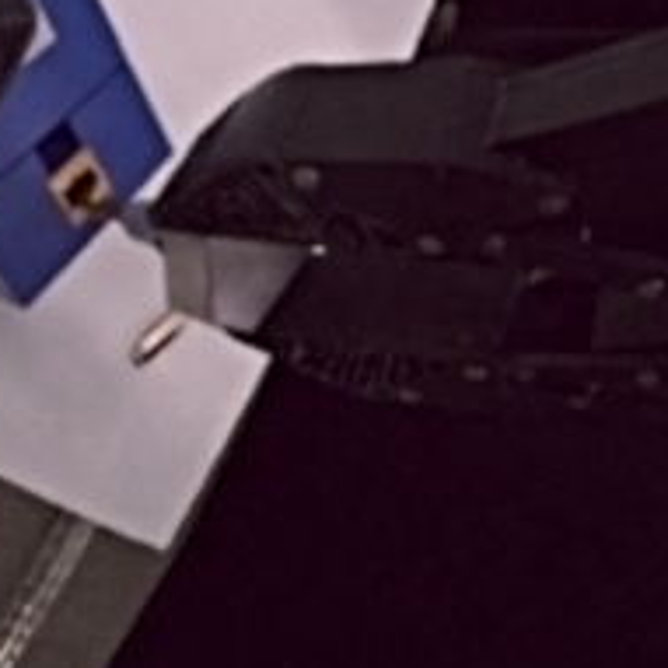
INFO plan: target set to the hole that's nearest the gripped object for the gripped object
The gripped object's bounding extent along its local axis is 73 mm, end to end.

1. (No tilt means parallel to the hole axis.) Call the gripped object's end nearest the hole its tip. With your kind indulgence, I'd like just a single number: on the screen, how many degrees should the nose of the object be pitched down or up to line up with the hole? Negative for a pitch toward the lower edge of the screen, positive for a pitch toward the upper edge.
-4°

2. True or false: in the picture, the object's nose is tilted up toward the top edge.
True

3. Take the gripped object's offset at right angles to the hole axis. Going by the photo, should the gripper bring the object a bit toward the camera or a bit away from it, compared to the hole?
A bit away from the camera, 2 mm.

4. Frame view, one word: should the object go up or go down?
up

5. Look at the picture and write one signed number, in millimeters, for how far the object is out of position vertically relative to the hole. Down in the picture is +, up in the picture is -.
+3 mm
